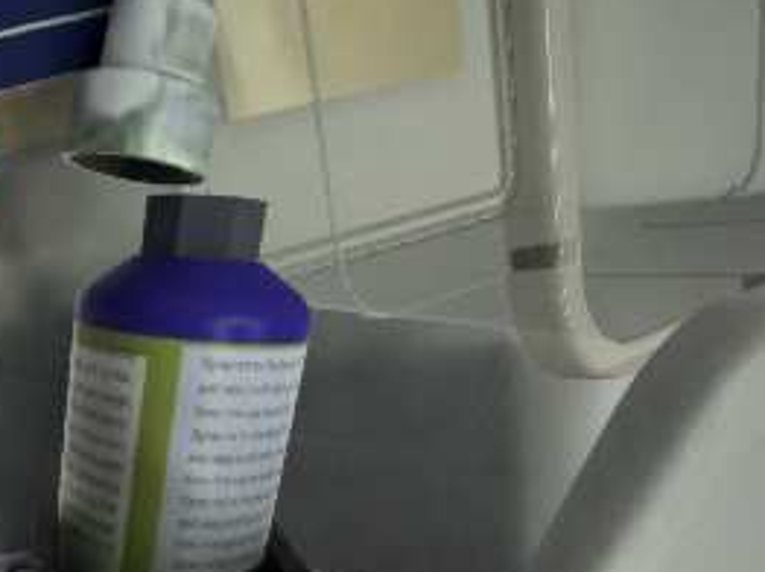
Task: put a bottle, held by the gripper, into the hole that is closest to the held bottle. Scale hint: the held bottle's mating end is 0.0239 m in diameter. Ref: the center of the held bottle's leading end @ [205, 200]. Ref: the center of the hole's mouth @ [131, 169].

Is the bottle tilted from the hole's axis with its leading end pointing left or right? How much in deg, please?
left, 6°
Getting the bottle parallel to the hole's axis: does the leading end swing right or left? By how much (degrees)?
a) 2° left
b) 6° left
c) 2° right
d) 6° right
d
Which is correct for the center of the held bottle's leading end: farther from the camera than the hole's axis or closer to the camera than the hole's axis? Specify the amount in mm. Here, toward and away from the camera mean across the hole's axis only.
Unclear from this view: probably between 11 mm closer and 4 mm farther. I'd look again from closer, or from another side.
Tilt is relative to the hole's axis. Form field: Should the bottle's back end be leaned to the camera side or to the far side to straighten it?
The back end should be leaned 3° to the camera side.
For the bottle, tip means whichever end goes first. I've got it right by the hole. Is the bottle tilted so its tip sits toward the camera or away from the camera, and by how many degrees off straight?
Tip toward the camera, 3°
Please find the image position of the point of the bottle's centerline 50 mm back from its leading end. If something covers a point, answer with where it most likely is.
[173, 428]
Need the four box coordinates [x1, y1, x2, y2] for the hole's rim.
[69, 152, 194, 183]
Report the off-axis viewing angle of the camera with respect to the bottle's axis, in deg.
85°
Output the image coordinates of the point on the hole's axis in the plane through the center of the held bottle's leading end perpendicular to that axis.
[127, 187]
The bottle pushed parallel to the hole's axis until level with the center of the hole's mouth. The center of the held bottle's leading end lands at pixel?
[209, 181]
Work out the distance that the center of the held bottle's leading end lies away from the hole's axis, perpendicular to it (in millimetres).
17 mm
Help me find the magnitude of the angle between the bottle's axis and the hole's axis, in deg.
7°
